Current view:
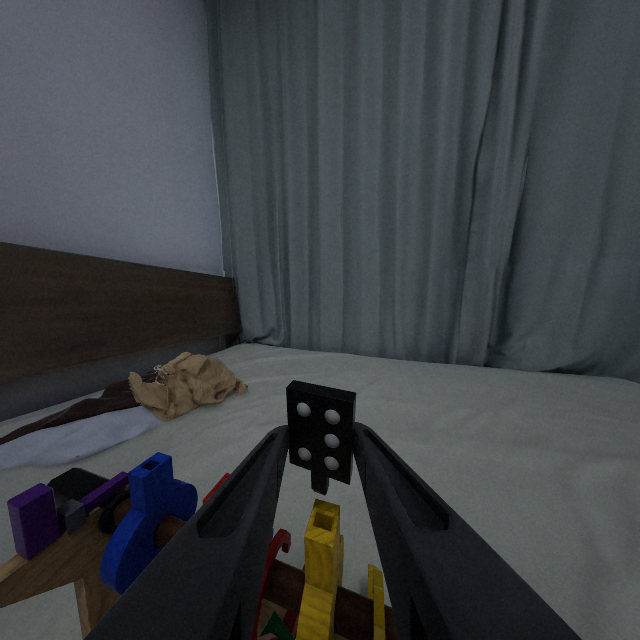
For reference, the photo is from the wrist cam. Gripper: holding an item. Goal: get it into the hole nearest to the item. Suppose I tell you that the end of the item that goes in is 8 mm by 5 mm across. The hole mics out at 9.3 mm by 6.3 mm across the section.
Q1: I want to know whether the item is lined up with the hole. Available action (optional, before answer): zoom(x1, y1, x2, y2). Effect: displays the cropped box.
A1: zoom(260, 410, 390, 540)
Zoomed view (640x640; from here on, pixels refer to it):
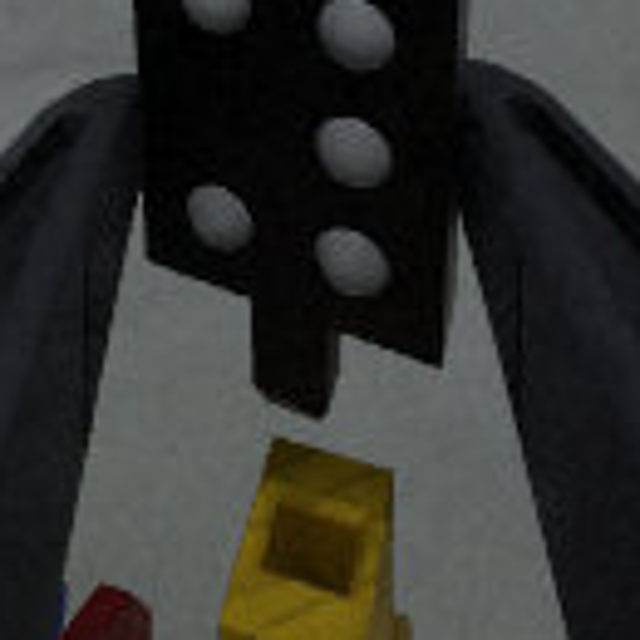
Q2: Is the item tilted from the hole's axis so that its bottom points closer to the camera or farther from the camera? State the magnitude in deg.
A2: 8 degrees farther
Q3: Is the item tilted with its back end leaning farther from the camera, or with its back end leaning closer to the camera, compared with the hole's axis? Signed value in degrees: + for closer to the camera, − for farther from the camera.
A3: 8
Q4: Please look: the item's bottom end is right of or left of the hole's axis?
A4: Left
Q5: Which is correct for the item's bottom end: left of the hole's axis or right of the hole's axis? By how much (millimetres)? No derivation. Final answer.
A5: 1.5 mm left
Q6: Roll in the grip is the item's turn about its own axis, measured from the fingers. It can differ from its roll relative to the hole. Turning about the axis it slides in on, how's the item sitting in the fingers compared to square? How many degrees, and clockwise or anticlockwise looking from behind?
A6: 21 degrees clockwise
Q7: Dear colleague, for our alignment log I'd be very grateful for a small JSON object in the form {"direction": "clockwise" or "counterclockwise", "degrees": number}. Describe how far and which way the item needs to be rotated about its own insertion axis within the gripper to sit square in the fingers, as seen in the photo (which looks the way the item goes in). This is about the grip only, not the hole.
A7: {"direction": "counterclockwise", "degrees": 21}
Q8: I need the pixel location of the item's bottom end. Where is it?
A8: [297, 396]
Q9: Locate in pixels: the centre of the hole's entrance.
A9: [312, 539]
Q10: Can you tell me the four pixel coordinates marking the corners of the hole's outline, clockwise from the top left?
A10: [275, 488], [366, 516], [352, 595], [254, 562]
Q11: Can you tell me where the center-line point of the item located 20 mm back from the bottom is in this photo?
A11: [296, 239]
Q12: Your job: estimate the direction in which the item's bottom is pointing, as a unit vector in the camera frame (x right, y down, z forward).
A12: [0.00, 0.97, 0.23]
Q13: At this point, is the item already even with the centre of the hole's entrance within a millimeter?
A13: No
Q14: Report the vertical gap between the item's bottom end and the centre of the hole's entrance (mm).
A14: 15.8
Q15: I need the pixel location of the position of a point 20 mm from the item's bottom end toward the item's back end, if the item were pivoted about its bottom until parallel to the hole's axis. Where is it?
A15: [296, 215]
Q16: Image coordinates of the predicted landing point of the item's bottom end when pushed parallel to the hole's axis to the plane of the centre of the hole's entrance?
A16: [297, 534]
